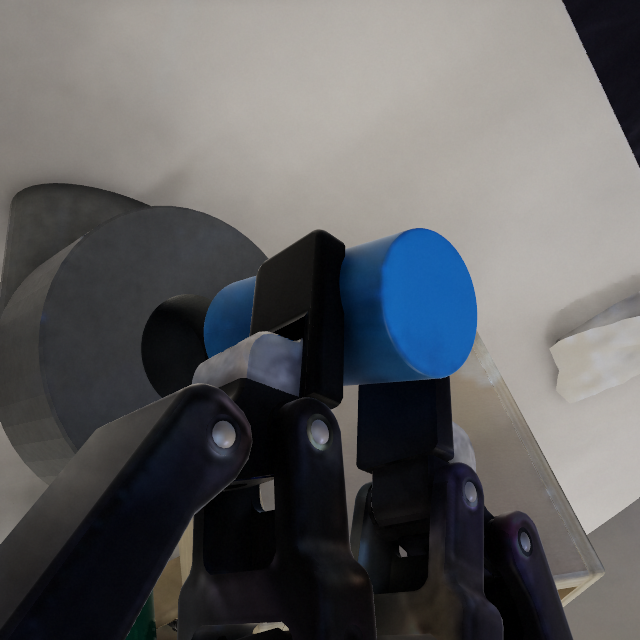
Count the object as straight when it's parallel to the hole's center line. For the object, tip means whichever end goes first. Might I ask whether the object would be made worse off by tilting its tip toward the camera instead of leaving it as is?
No

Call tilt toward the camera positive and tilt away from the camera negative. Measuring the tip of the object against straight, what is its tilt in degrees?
-2°

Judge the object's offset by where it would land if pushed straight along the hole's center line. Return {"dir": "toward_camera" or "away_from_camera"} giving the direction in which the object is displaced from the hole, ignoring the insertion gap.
{"dir": "toward_camera"}

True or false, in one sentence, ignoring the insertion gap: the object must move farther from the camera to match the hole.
True, it must move farther from the camera.

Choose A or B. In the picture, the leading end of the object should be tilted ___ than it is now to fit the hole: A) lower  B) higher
A

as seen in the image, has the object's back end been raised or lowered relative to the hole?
it's been lowered.
